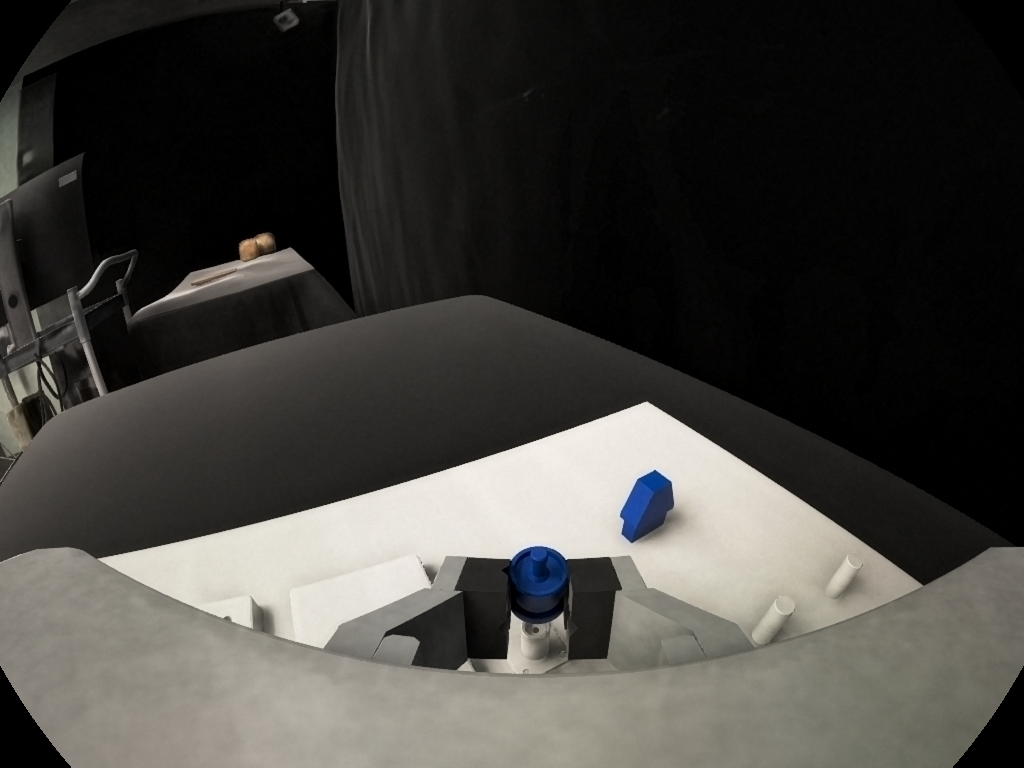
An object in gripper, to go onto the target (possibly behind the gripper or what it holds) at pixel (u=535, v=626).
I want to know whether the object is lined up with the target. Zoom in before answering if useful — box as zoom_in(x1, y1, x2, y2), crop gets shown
zoom_in(440, 490, 620, 670)
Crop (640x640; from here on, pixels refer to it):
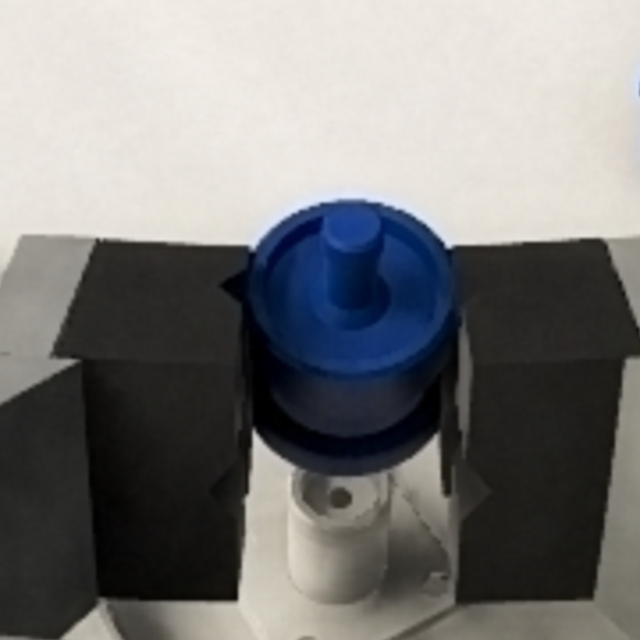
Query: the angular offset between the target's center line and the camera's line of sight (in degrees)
29°
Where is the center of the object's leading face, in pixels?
[346, 387]
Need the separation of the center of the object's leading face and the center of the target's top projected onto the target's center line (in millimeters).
18 mm
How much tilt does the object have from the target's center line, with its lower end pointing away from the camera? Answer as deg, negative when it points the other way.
6
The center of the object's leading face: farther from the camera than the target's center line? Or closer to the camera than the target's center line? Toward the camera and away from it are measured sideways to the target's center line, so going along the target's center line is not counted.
Closer
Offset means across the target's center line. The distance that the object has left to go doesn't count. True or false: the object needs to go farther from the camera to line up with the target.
True
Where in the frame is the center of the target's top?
[340, 485]
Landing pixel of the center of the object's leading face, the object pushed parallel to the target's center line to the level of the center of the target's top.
[342, 504]
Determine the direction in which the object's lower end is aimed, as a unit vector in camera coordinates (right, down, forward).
[0.03, 0.84, 0.55]
